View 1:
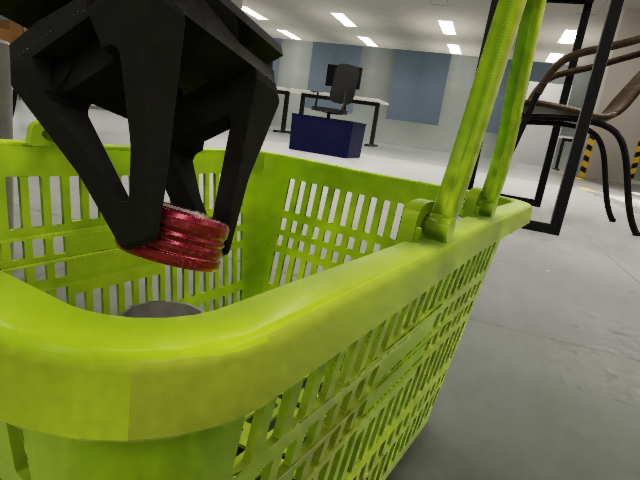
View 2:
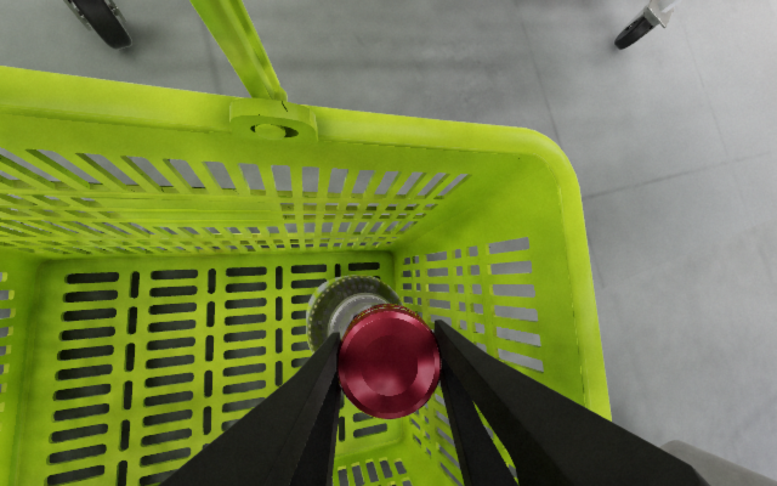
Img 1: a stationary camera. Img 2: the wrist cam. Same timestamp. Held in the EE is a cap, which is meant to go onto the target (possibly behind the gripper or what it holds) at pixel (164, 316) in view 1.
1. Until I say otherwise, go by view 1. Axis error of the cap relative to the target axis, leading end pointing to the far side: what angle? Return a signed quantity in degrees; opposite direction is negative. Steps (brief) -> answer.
Leading end at (167, 258)
20 mm back along its center line: (181, 207)
If it were straight, that would be at (171, 207)
The difference has a component of 1.9 px to the far side
At about 0.54 px/mm, that's 1.9 / 0.54 = 3.5 mm
Its tail end leans asin(3.5 / 20) = 10° that way, so its leading end points to the near side
So: -10

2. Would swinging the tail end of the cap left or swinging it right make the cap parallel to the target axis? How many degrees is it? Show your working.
Leading end at (167, 258)
20 mm back along its center line: (181, 207)
If it were straight, that would be at (171, 207)
The difference has a component of 10.7 px right
At about 2.81 px/mm, that's 10.7 / 2.81 = 3.8 mm
Its tail end leans asin(3.8 / 20) = 11° that way, so its leading end points left
So: 11° left

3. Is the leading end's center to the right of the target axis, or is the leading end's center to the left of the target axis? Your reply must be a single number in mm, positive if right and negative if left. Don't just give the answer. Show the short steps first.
Leading end at (167, 258), target at (164, 316)
Gap along the axis ≈ 23.3 mm
Pushed straight on, it lands at (163, 316)
Its miss has a component of 0.5 px left
Scale that way ≈ 2.7 px/mm
Offset = 0.5 / 2.7 = 0.2 mm
So: -0.2
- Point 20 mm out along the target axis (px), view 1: (167, 267)
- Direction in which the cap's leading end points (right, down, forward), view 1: [-0.27, 0.96, 0.01]
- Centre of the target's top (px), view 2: (374, 337)
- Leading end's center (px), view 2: (387, 349)
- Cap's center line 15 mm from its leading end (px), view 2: (389, 360)
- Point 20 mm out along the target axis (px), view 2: (385, 347)
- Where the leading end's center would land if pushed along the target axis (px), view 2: (374, 338)
